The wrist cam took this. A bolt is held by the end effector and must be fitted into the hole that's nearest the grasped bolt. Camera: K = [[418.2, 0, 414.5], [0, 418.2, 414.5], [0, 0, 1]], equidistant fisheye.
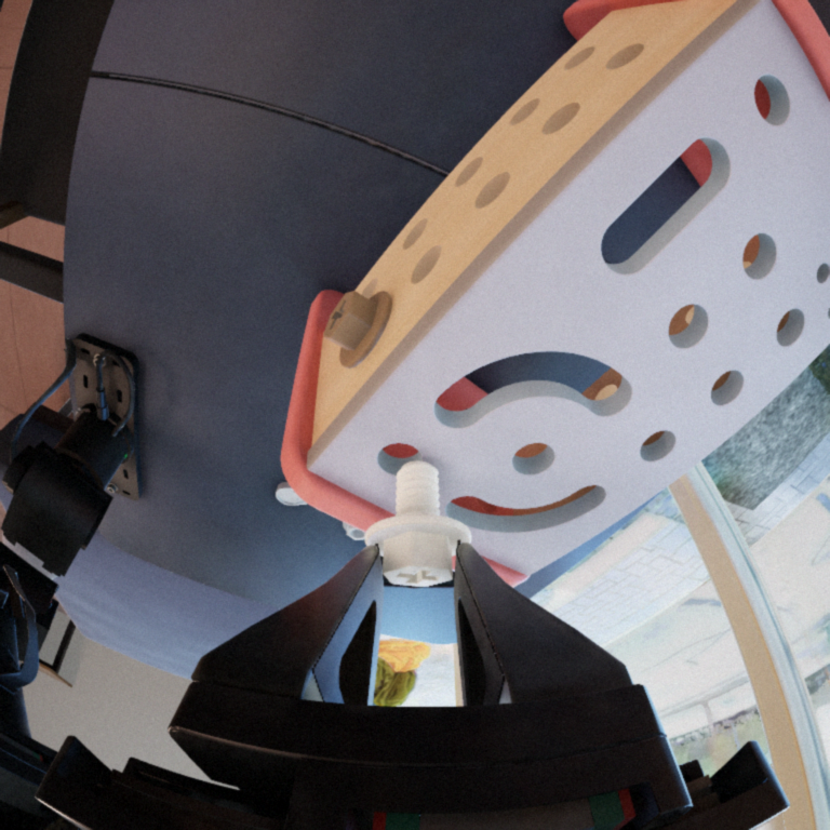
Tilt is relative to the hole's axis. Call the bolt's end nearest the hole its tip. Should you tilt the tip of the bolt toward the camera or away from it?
away

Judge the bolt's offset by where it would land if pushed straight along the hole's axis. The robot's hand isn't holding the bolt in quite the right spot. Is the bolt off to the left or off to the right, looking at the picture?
It's off to the right.

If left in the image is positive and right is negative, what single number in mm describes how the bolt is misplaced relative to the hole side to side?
-6.5 mm

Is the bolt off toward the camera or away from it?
away

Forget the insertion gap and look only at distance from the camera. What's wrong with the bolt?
Too far from the camera.
